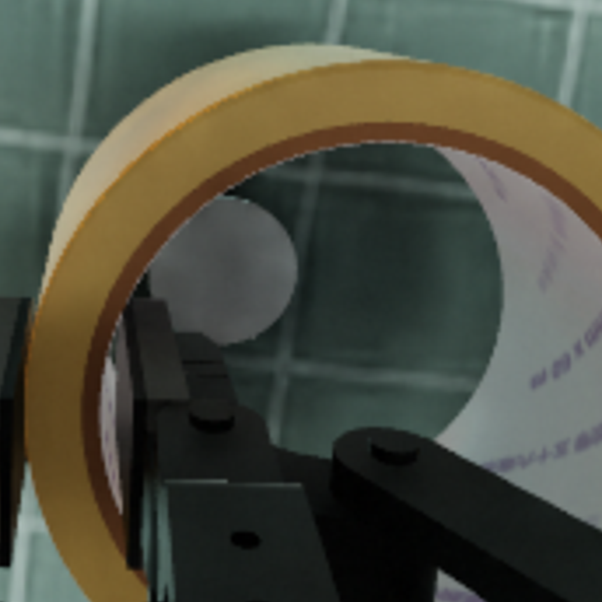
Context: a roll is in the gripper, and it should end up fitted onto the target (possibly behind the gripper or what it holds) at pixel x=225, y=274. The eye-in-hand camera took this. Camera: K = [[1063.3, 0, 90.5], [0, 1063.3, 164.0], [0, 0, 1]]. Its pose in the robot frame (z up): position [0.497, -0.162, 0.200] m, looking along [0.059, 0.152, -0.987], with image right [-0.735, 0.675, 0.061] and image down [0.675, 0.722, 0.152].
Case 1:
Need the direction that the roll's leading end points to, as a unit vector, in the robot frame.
[-0.05, 0.05, -1.00]

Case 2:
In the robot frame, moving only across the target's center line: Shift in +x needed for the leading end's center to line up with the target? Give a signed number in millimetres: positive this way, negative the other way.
7

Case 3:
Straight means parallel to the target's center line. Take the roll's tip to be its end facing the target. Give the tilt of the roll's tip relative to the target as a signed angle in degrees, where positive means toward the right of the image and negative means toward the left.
+4°

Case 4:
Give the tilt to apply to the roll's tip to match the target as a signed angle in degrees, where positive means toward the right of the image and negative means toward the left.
-4°

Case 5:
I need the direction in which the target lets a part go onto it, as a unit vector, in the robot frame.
[0.00, 0.00, -1.00]

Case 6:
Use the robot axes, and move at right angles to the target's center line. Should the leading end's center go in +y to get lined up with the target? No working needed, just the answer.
No

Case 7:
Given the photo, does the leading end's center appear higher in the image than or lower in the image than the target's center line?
Lower

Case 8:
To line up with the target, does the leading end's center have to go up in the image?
Yes
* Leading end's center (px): (301,302)
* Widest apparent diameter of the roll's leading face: 518 px
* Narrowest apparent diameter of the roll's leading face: 493 px
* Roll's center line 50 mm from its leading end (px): (368,404)
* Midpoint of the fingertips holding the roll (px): (74,378)
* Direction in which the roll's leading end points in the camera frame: [0.01, -0.15, 0.99]
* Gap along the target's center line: 7 mm
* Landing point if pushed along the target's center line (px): (292,292)
